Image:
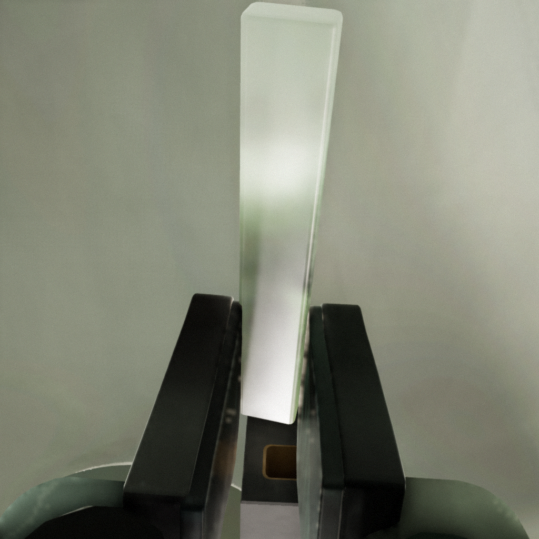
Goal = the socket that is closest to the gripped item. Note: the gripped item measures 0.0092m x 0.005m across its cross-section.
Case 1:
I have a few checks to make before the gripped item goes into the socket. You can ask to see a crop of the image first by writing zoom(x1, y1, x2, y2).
zoom(110, 170, 440, 500)
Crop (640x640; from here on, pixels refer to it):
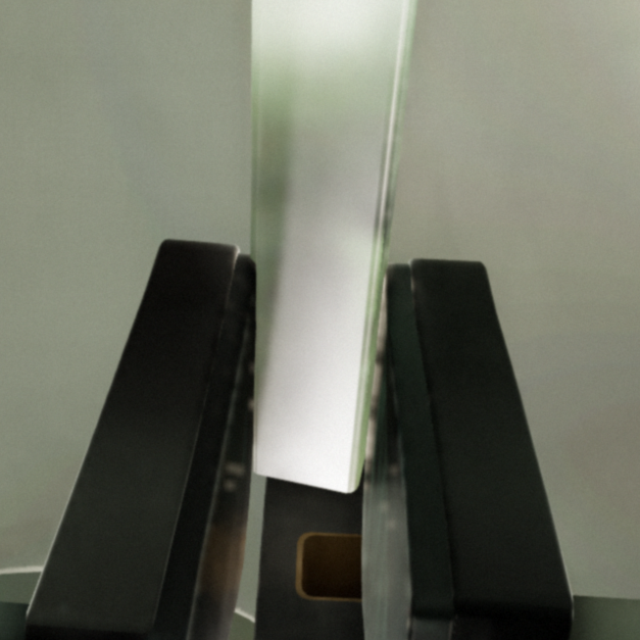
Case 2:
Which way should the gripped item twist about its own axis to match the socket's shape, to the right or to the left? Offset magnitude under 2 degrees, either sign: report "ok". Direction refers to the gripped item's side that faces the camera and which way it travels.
Right
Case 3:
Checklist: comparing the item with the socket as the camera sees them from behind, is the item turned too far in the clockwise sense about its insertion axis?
Yes
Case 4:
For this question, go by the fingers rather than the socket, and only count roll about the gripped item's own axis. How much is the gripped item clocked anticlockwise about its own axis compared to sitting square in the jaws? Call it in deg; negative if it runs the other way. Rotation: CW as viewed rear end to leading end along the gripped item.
-11
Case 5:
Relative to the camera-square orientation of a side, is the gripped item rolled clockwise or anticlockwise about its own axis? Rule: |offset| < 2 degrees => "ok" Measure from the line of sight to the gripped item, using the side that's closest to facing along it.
Clockwise
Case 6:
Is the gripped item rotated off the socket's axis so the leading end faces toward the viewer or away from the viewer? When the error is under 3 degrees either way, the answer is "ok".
Away
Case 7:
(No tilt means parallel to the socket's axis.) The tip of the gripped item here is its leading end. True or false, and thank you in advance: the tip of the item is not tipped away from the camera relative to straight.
False
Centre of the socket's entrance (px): (362, 567)
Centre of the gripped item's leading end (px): (307, 462)
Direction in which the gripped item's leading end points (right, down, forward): [-0.04, 0.77, 0.63]
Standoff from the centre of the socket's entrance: 12.9 mm
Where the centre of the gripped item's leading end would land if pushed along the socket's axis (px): (302, 562)
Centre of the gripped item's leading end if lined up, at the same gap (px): (371, 467)
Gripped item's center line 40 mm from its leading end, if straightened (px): (328, 19)
